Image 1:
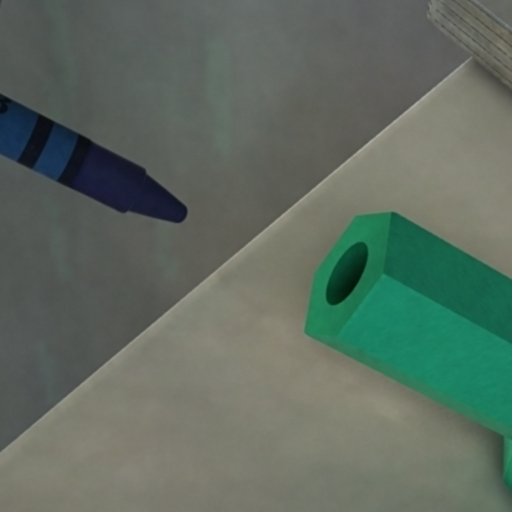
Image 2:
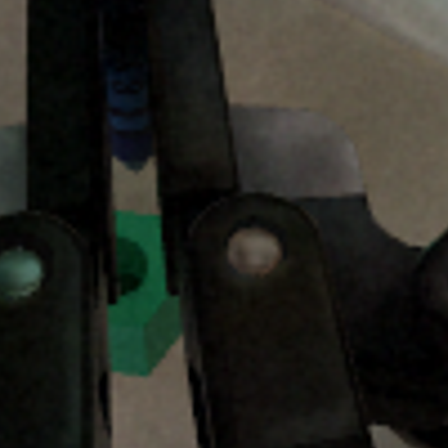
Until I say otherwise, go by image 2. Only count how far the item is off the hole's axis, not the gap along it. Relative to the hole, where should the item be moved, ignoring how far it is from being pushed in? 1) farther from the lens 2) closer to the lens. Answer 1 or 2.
2

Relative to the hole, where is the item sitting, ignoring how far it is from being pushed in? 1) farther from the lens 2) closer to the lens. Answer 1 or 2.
1

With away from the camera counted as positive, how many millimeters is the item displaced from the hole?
8.4 mm

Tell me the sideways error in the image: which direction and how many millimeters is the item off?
Right, 4.8 mm

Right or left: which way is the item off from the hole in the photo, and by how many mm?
Right, 4.8 mm

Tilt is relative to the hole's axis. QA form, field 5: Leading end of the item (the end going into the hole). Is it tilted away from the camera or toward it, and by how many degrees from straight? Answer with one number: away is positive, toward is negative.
-2°

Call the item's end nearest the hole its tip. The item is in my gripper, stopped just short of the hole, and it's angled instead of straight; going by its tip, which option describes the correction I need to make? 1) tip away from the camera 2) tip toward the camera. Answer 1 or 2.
1
